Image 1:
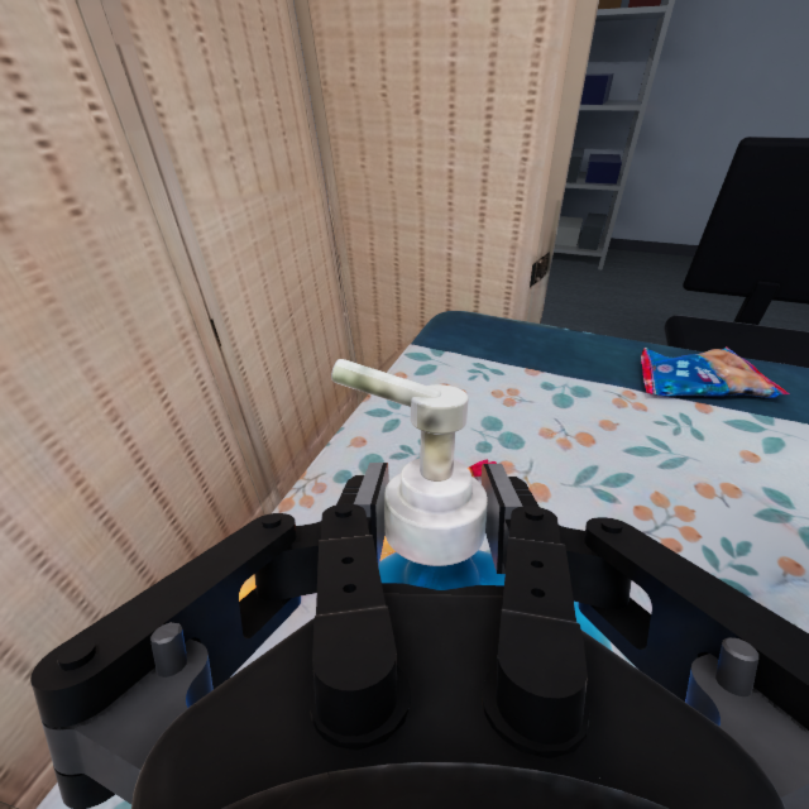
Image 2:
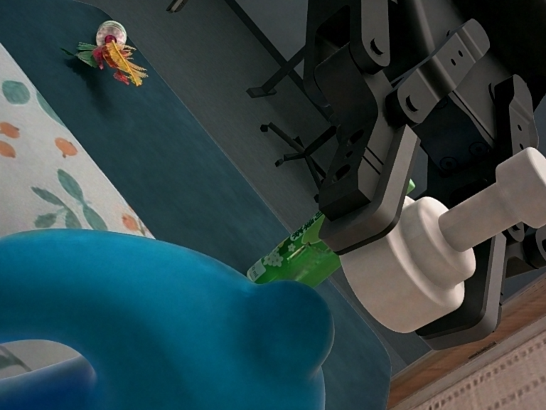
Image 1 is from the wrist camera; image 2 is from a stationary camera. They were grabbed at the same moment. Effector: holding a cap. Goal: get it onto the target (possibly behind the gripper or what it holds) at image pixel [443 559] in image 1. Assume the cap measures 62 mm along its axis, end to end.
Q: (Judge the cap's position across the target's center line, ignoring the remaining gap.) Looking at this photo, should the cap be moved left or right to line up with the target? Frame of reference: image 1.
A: It should be moved right.
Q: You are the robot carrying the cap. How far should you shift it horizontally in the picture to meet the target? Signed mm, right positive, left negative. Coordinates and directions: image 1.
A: +3.9 mm
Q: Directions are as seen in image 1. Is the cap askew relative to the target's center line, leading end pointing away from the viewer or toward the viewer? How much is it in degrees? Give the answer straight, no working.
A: toward, 14 degrees
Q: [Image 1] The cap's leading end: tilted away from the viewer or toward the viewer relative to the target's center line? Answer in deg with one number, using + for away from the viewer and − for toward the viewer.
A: -14
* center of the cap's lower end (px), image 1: [434, 529]
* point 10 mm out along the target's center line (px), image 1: [444, 544]
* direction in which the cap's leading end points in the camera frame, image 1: [-0.01, 0.91, 0.41]
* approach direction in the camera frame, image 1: [0.02, 0.79, 0.62]
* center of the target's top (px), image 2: [321, 301]
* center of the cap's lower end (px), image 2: [378, 274]
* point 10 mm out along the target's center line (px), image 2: [346, 282]
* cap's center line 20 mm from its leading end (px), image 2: [436, 241]
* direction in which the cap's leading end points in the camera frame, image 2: [-0.68, 0.50, 0.54]
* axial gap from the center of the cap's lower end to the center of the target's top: 18.6 mm
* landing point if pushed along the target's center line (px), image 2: [330, 310]
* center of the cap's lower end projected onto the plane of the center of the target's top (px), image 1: [432, 559]
